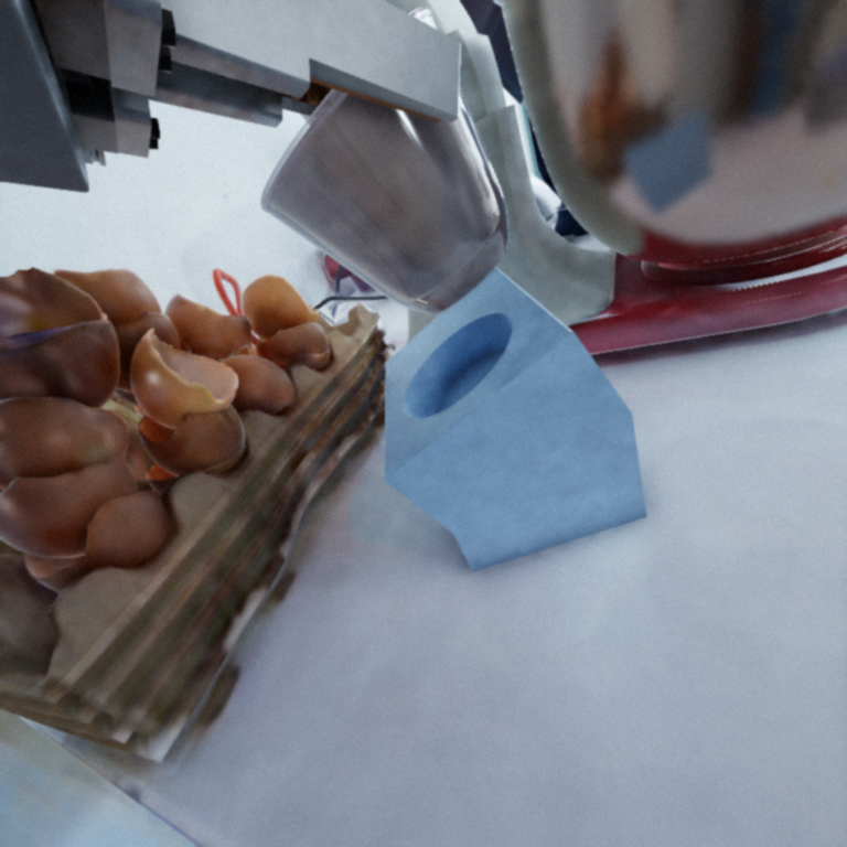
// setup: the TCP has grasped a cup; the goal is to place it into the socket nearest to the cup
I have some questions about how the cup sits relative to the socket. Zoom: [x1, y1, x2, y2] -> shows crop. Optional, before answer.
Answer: [310, 50, 720, 460]
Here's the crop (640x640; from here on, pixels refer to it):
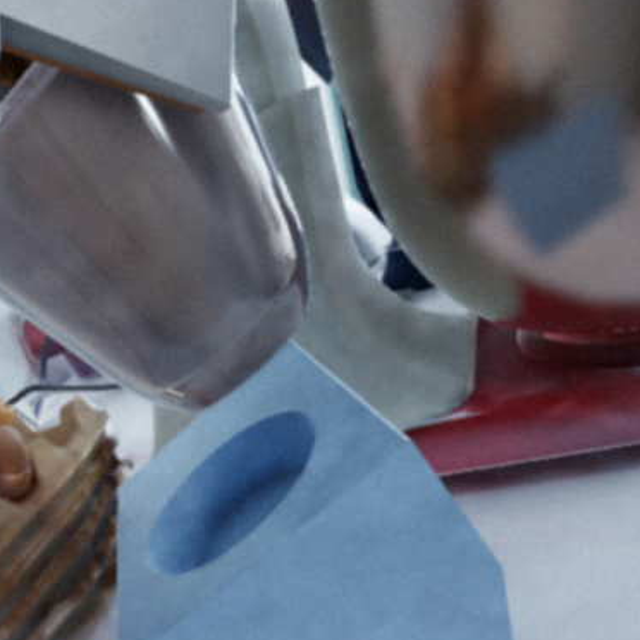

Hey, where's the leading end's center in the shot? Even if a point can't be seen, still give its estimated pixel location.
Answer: (242, 353)

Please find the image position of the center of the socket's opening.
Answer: (224, 490)

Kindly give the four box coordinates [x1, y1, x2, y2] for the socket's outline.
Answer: [146, 411, 315, 574]

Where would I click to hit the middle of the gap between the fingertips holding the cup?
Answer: (194, 72)

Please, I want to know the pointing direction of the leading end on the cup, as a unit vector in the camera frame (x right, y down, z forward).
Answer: [0.66, 0.62, 0.43]

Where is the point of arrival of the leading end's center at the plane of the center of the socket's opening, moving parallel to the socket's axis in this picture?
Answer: (297, 421)

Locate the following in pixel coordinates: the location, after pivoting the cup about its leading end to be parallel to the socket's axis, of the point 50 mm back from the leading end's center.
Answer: (89, 166)

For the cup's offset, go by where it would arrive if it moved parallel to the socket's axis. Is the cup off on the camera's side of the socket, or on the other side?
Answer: the other side

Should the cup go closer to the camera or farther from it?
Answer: Closer

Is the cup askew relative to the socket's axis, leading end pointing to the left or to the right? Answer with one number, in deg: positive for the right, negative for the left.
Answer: 0

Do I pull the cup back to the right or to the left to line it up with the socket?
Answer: left

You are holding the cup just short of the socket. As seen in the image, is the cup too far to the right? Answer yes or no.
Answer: Yes

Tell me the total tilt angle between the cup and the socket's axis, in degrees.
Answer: 0°
